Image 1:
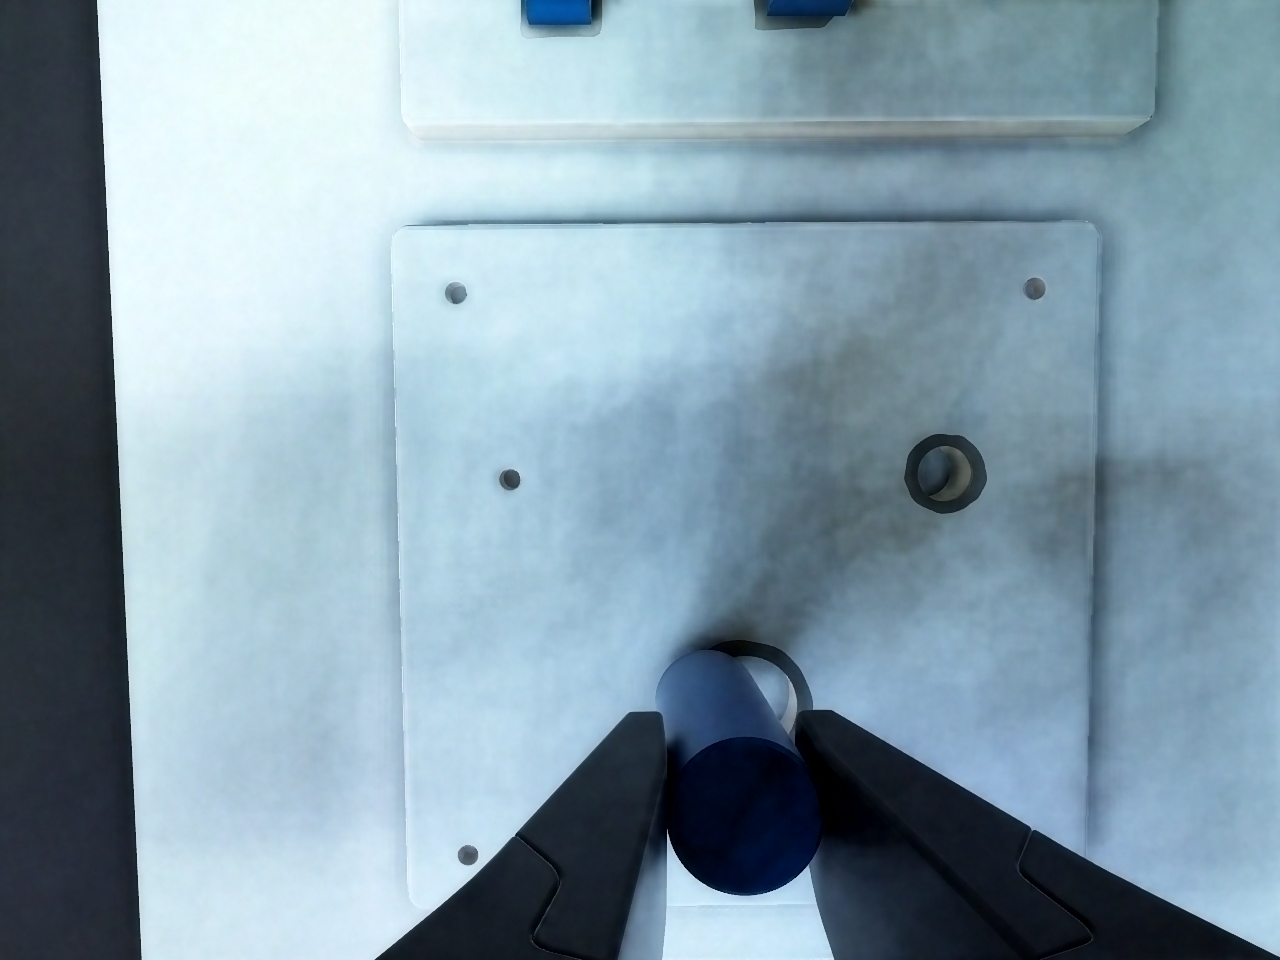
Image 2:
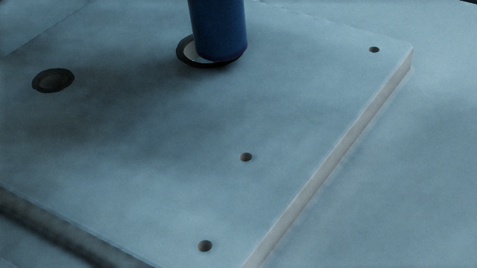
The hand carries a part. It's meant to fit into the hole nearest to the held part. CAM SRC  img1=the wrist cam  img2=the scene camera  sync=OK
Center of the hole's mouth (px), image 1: x=744, y=708
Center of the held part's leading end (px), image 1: x=706, y=700
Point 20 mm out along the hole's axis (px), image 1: x=763, y=755
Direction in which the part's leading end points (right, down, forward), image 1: [-0.01, 0.01, 1.00]
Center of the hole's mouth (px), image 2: x=210, y=47
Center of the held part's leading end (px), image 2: x=221, y=46
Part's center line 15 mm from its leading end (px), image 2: x=216, y=4
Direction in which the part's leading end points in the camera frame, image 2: [0.09, 0.72, 0.69]
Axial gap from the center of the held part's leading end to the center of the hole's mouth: 4 mm
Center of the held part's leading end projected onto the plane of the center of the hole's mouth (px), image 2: x=222, y=57
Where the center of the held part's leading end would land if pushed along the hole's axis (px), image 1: x=704, y=692
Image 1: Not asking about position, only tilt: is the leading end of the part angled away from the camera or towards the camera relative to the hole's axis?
Away
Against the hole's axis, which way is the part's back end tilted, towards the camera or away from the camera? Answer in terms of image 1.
Towards
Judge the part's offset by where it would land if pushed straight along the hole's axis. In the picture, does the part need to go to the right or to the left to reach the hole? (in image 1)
It needs to go to the right.
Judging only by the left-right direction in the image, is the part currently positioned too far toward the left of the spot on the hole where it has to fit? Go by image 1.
Yes
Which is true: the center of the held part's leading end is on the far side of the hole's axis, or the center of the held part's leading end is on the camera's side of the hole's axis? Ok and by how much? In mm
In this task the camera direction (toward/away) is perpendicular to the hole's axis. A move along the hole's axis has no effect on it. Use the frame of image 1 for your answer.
Camera's side, 4 mm
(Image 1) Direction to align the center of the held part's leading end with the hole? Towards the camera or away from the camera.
Away
